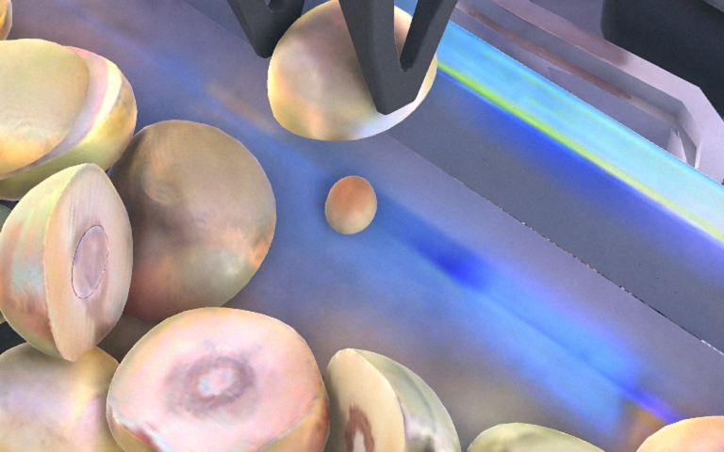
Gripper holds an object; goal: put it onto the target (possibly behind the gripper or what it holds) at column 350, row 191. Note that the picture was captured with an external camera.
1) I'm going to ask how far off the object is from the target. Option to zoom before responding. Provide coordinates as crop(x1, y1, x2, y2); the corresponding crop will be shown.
crop(240, 0, 550, 310)
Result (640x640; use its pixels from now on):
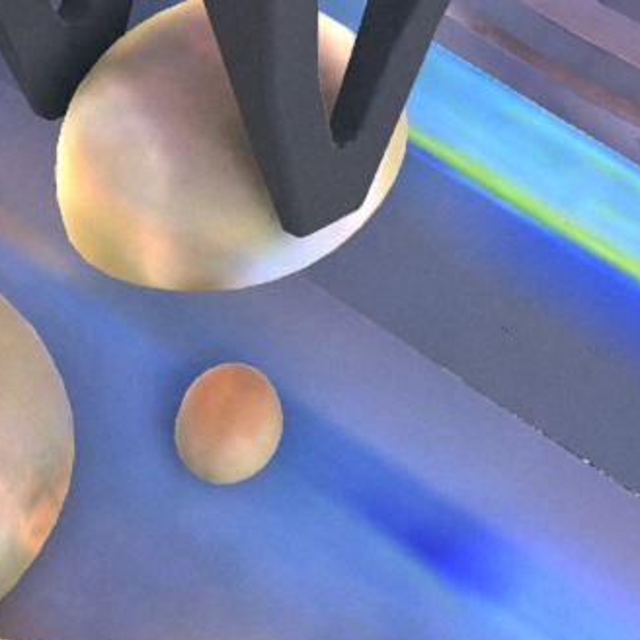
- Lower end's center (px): (233, 166)
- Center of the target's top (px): (228, 395)
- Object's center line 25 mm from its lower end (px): (192, 49)
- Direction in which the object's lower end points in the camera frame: [0.24, 0.65, 0.72]
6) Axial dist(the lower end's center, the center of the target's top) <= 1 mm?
No
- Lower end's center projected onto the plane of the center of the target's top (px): (236, 371)
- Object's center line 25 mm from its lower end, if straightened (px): (232, 57)
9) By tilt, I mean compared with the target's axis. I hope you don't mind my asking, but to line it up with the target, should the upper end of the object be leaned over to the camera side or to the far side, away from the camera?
Camera side
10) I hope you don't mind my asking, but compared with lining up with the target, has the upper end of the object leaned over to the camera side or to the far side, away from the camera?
Far side
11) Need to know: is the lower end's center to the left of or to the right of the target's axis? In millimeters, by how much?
Right, 1 mm
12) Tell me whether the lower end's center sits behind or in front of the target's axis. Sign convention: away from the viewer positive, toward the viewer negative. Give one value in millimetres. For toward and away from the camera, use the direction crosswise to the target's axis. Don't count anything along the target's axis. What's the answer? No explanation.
5
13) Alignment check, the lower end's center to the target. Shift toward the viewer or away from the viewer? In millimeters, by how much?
Toward, 5 mm
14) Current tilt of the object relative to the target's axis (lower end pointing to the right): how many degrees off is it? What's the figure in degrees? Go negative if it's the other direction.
14
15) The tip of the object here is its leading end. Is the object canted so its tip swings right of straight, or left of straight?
Right
